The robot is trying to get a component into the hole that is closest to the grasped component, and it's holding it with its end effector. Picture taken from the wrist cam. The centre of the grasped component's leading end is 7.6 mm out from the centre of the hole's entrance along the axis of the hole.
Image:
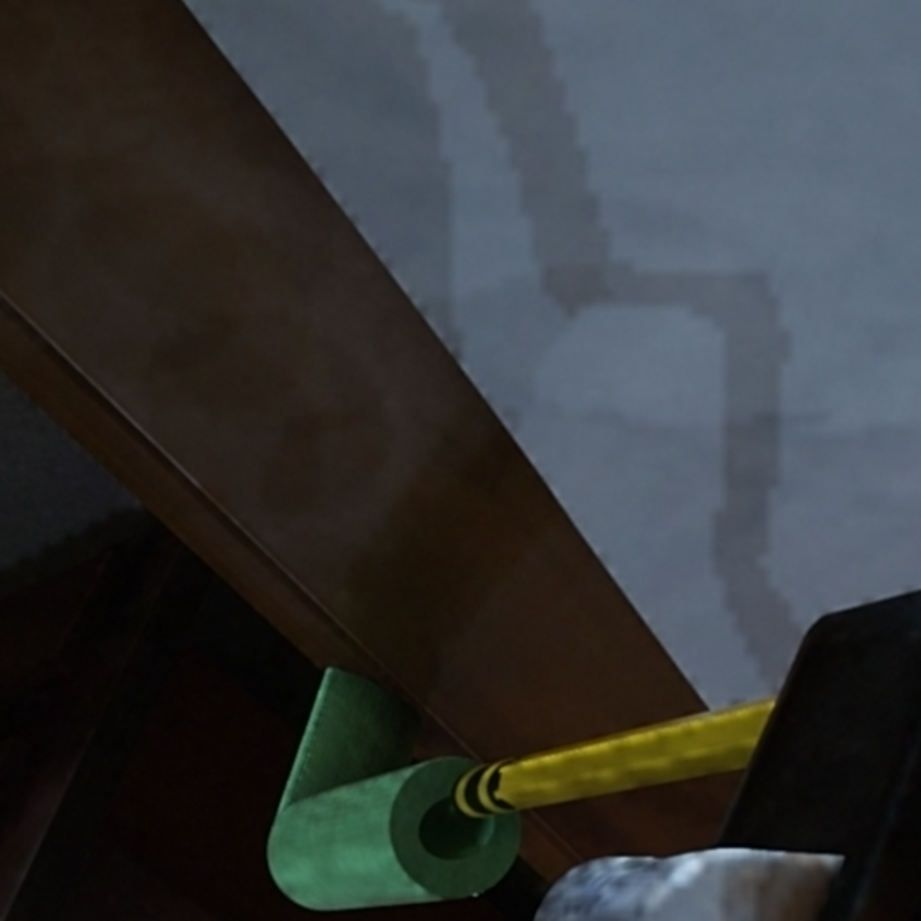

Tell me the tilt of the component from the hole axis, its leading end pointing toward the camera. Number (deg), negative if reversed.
1
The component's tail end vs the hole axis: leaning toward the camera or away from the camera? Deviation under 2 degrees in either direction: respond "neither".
neither
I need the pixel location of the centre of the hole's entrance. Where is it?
(457, 827)
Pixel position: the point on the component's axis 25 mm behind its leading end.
(569, 774)
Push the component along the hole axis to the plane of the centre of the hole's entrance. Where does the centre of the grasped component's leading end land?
(453, 799)
